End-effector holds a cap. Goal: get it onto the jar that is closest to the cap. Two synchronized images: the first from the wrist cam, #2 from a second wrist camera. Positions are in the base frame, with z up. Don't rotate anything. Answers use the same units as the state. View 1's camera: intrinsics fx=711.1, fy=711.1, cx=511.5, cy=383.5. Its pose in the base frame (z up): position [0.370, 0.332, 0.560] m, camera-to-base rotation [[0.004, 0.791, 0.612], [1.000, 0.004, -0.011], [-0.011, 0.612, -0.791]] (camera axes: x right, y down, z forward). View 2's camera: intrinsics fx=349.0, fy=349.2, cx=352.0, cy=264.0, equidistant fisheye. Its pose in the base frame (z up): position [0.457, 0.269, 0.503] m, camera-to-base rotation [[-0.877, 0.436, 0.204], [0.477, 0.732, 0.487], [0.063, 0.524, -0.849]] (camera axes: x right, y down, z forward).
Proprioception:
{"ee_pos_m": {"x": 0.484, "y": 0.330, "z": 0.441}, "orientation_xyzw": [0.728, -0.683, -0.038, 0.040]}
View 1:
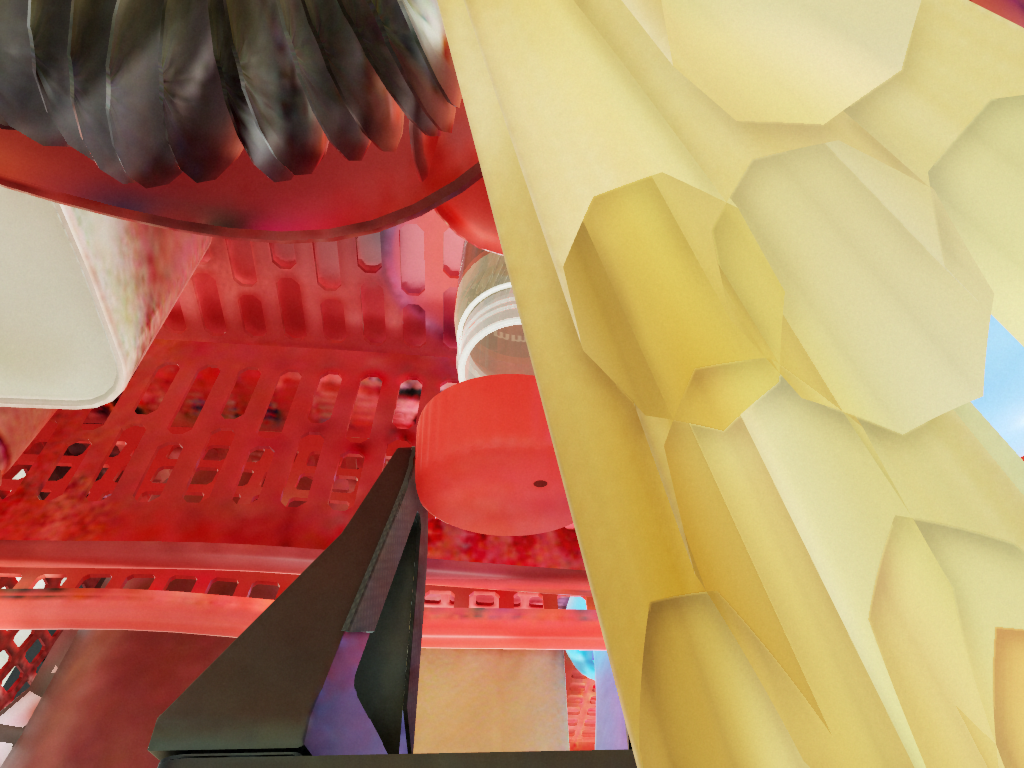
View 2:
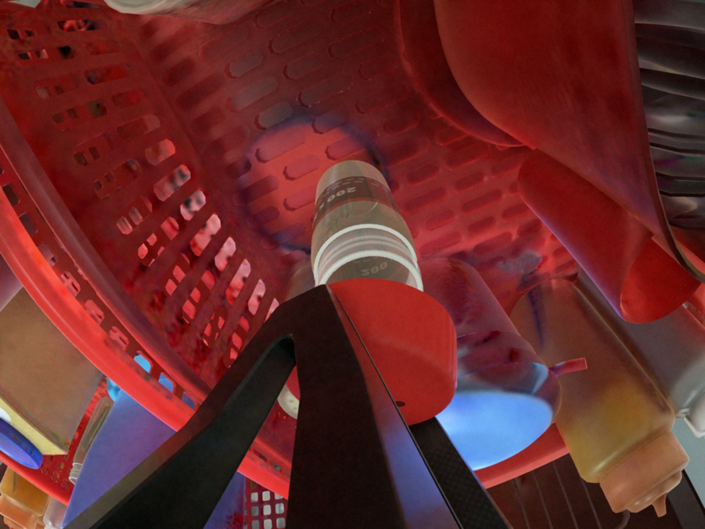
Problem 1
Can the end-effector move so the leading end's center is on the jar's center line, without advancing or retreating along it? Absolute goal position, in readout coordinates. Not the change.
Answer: {"x": 0.484, "y": 0.333, "z": 0.441}

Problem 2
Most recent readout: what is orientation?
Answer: [0.728, -0.683, -0.038, 0.040]
